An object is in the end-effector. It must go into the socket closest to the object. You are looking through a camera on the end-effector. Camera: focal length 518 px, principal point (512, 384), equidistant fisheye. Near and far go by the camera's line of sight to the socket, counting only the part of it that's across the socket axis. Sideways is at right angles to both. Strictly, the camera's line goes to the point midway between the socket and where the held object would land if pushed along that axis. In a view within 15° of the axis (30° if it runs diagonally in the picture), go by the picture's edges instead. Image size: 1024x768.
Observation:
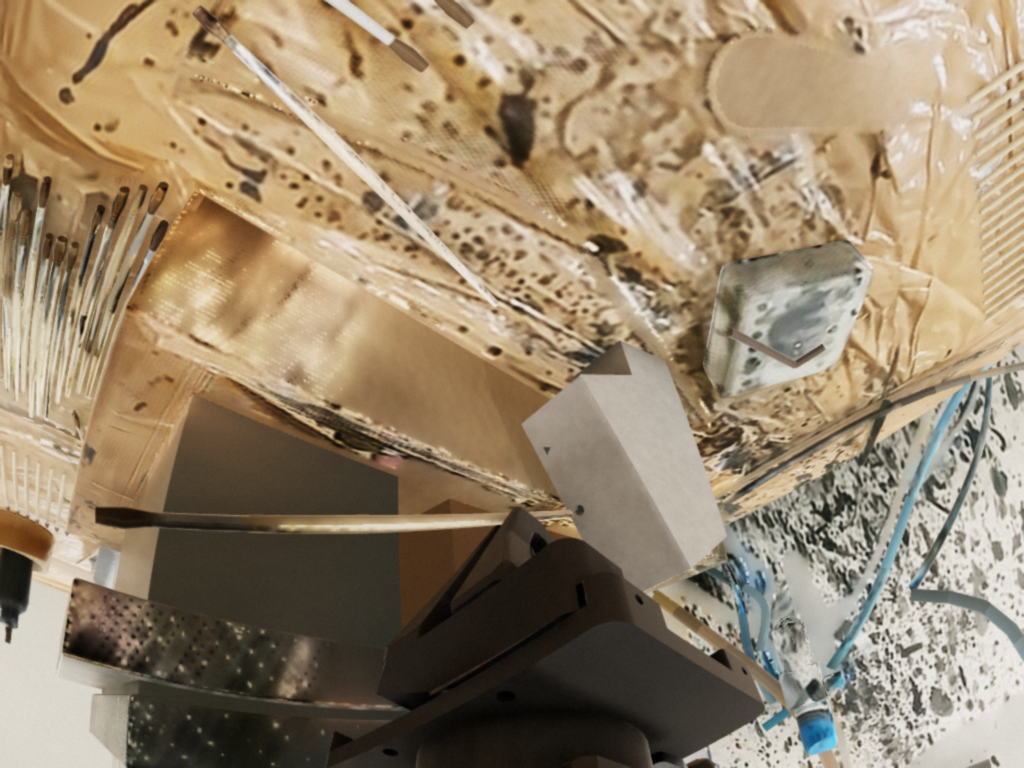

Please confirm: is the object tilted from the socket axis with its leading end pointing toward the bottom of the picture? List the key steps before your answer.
Leading end at (571, 513)
50 mm back along its center line: (485, 519)
If it were straight, that would be at (494, 541)
The difference has a component of 23.3 px toward the top of the picture
At about 2.71 px/mm, that's 23.3 / 2.71 = 8.6 mm
Its tail end leans asin(8.6 / 50) = 10° that way, so its leading end points toward the bottom of the picture
Answer: yes
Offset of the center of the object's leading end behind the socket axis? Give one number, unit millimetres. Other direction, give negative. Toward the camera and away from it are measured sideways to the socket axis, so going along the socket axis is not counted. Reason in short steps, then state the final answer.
Leading end at (571, 513), socket at (579, 510)
Gap along the axis ≈ 7.3 mm
Pushed straight in, it lands at (580, 510)
Its miss has a component of 0.7 px toward the viewer
Scale that way ≈ 1.83 px/mm
Offset = 0.7 / 1.83 = 0.4 mm
Answer: -0.4
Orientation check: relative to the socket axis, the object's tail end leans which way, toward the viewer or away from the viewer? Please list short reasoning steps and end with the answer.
Leading end at (571, 513)
50 mm back along its center line: (485, 519)
If it were straight, that would be at (494, 541)
The difference has a component of 2.8 px away from the viewer
At about 1.93 px/mm, that's 2.8 / 1.93 = 1.5 mm
Its tail end leans asin(1.5 / 50) = 2° that way, so its leading end points toward the viewer
Answer: away
